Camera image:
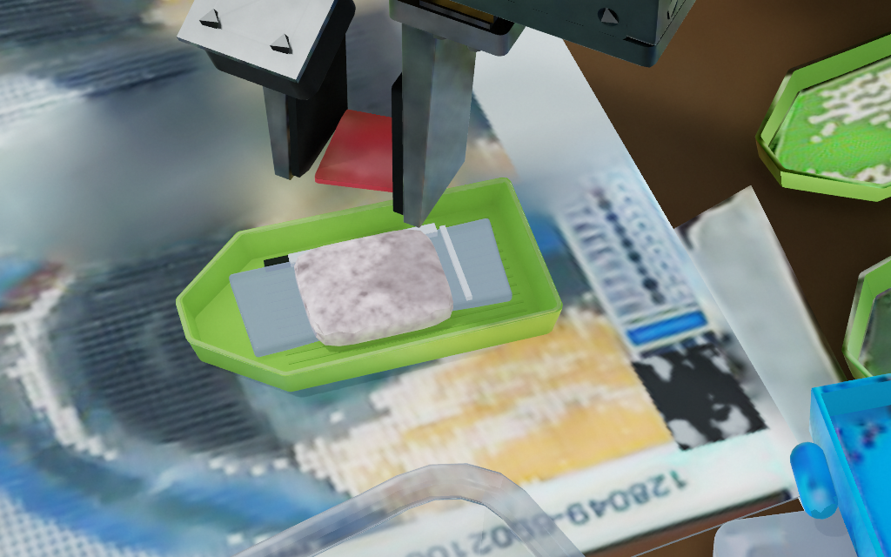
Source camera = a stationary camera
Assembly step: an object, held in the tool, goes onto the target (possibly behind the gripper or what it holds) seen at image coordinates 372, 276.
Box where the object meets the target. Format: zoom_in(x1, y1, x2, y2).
zoom_in(170, 60, 640, 530)
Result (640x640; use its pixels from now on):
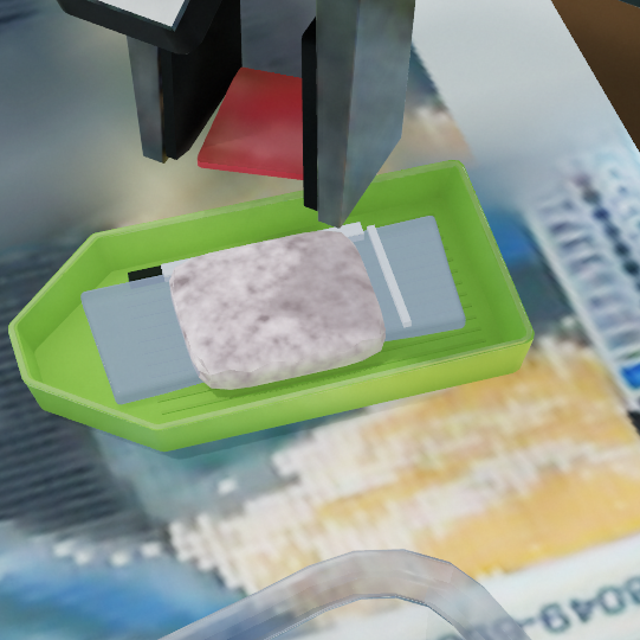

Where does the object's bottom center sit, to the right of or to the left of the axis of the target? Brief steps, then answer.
Bottom at [280, 132], target at [276, 294]
Gap along the axis ≈ 50.0 mm
Pushed straight on, it lands at [289, 327]
Its miss has a component of 11.9 px to the right
Scale that way ≈ 5.52 px/mm
Offset = 11.9 / 5.52 = 2.2 mm
So: Right

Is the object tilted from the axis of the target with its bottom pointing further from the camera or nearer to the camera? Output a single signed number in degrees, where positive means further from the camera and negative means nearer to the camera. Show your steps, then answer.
If it were straight, the object would be seen about 45° from end-on
It's seen about 45° from end-on
Its rear end leans 45 - 45 = 0°
So: 0

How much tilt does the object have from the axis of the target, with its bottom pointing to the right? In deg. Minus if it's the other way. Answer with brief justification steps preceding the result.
Bottom at [280, 132]
10 mm back along its center line: [279, 90]
If it were straight, that would be at [277, 90]
The difference has a component of 1.4 px to the right
At about 5.92 px/mm, that's 1.4 / 5.92 = 0.2 mm
Its rear end leans asin(0.2 / 10) = 1° that way, so its bottom points to the left
So: -1

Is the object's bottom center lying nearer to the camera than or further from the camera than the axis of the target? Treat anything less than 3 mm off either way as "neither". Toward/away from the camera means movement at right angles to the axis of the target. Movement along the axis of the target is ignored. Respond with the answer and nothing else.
Nearer

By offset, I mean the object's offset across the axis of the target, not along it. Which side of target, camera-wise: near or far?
Near.

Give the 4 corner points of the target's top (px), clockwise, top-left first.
[171, 258], [342, 221], [383, 330], [207, 368]

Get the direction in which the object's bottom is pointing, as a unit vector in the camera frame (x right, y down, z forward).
[-0.01, 0.67, 0.74]
